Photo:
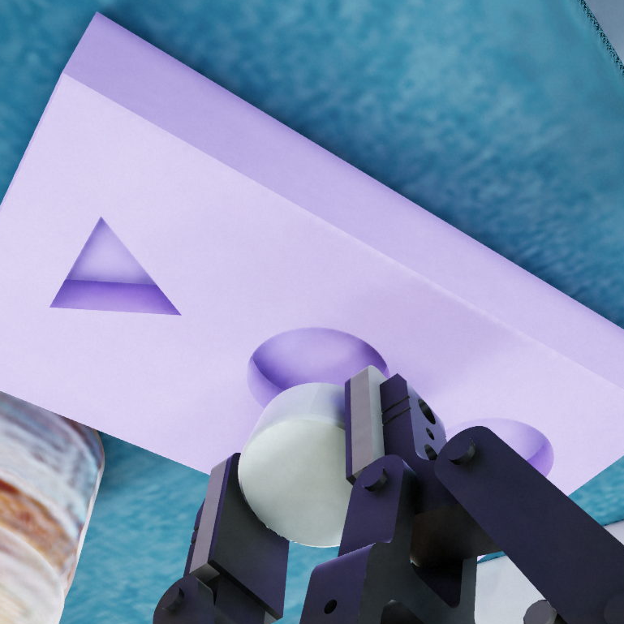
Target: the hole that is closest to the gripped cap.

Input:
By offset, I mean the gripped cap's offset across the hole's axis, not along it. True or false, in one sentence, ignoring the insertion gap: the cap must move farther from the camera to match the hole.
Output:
False, it must not move farther from the camera.
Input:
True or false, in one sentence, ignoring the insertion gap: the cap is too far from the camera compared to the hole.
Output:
True, it is too far from the camera.
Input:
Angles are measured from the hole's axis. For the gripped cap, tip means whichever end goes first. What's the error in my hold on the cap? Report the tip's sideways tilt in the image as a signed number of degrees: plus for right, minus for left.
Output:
9°
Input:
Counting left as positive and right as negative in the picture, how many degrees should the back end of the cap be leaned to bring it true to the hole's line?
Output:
-9°
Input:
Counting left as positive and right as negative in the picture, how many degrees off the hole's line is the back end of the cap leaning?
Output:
9°
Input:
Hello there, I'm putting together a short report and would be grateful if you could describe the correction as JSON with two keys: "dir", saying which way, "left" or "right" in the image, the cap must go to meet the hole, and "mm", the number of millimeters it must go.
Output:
{"dir": "left", "mm": 3}
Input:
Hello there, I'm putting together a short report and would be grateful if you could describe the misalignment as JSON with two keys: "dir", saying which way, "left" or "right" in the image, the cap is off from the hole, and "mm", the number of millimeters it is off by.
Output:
{"dir": "right", "mm": 3}
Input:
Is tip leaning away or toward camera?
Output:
away
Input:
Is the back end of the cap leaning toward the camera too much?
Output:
Yes
